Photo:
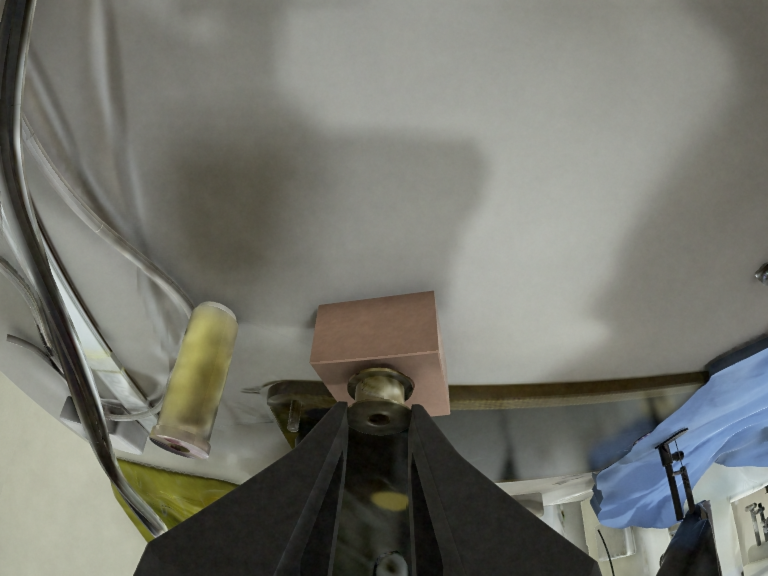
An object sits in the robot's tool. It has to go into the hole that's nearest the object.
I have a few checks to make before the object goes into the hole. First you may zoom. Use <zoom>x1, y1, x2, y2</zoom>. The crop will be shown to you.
<zoom>320, 320, 450, 450</zoom>
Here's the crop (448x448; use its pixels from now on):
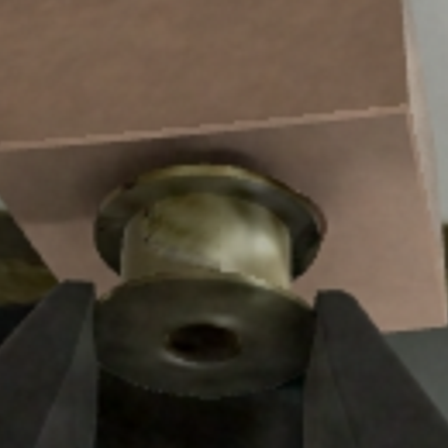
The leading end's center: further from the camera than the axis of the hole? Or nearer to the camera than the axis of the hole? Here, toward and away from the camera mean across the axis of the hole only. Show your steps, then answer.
Leading end at [207, 233], hole at [212, 229]
Gap along the axis ≈ 5.3 mm
Pushed straight in, it lands at [208, 183]
Its miss has a component of 45.9 px nearer to the camera
Scale that way ≈ 5.01 px/mm
Offset = 45.9 / 5.01 = 9.2 mm
Answer: nearer
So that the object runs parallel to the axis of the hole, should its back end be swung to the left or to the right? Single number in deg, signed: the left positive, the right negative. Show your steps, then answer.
Leading end at [207, 233]
10 mm back along its center line: [203, 327]
If it were straight, that would be at [204, 334]
The difference has a component of 0.5 px to the left
At about 11.65 px/mm, that's 0.5 / 11.65 = 0.0 mm
Its back end leans asin(0.0 / 10) = 0° that way
Answer: 0
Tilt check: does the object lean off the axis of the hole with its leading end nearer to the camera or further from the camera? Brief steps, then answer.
If it were straight, the object would be seen about 62° from end-on
It's seen about 55° from end-on
Its back end leans 62 - 55 = 7° nearer to the camera, so its leading end points further from the camera
Answer: further
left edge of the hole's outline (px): [97, 224]
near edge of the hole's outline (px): [214, 171]
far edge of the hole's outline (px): [210, 278]
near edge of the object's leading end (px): [209, 164]
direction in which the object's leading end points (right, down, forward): [0.02, -0.65, 0.76]
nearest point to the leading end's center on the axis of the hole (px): [210, 277]
